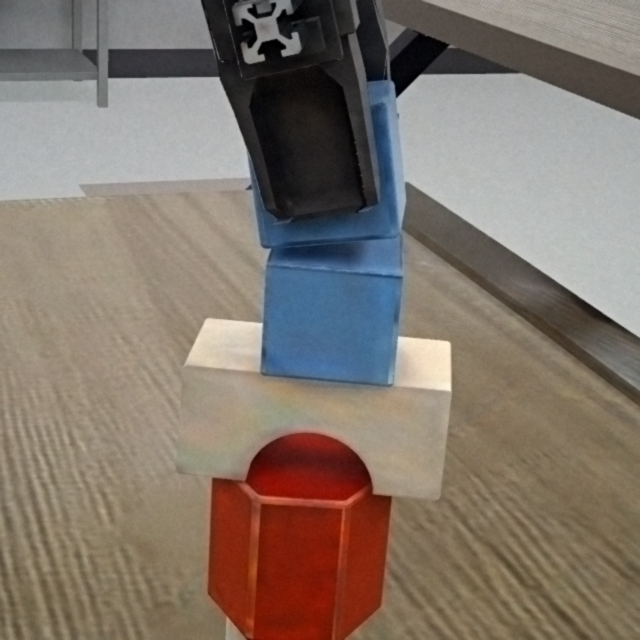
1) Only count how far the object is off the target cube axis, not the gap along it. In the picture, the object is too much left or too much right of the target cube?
Too much left
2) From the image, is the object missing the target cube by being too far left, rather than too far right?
Yes
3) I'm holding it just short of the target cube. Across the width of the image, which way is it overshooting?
To the left.
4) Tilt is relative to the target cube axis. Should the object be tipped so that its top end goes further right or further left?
right
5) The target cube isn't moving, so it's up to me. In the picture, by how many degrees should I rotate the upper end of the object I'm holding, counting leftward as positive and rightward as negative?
-11°
